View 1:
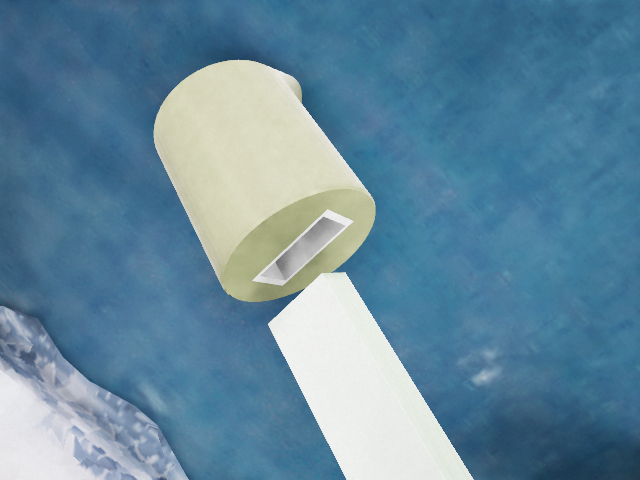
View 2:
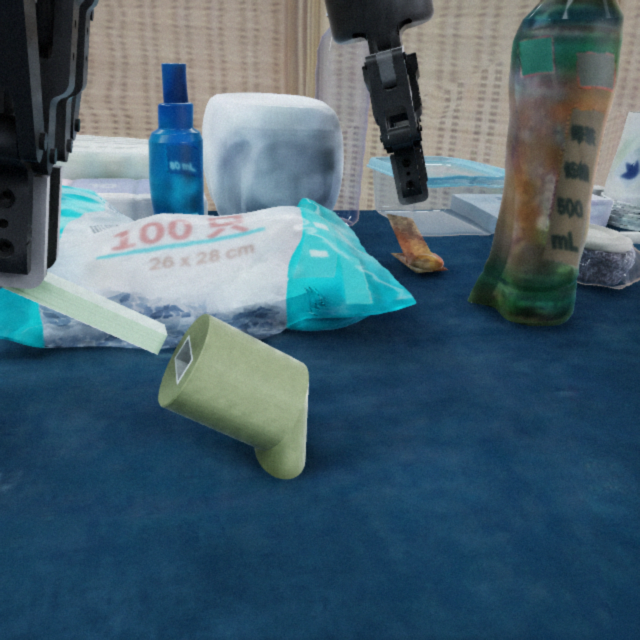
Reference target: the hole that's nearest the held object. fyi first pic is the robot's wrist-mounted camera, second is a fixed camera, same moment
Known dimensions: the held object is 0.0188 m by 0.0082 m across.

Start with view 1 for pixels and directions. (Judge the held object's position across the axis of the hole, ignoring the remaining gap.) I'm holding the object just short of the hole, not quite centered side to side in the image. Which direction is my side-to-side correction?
Rightward.

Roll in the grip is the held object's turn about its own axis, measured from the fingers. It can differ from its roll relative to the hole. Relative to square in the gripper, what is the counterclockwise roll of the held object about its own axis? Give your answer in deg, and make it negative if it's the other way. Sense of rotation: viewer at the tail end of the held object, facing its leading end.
9

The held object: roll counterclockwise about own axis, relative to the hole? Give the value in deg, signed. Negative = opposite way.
9

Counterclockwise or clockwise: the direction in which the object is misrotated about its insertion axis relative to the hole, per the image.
counterclockwise

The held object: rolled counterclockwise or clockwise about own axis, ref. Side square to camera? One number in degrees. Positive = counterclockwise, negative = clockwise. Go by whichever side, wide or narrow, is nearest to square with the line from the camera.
36

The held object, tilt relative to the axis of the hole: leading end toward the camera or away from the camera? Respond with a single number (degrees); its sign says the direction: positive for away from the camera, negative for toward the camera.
-3
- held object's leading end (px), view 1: [306, 298]
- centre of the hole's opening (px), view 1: [303, 250]
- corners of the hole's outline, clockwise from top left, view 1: [259, 276], [323, 216], [345, 225], [285, 280]
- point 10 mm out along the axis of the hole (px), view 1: [324, 285]
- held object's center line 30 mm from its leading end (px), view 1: [379, 428]
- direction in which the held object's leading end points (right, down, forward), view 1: [-0.48, -0.78, 0.41]
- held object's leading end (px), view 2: [161, 339]
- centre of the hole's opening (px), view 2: [183, 358]
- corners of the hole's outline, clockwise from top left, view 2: [188, 338], [191, 359], [177, 381], [175, 358]
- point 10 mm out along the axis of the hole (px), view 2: [159, 347]
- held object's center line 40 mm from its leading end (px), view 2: [58, 293]
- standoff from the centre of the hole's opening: 10 mm
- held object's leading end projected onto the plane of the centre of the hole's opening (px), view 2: [184, 350]
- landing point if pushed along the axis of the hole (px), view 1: [285, 262]

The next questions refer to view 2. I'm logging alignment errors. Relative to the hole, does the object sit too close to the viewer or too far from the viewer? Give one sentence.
It sits too far from the viewer.

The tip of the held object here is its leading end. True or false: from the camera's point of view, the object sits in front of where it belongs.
False
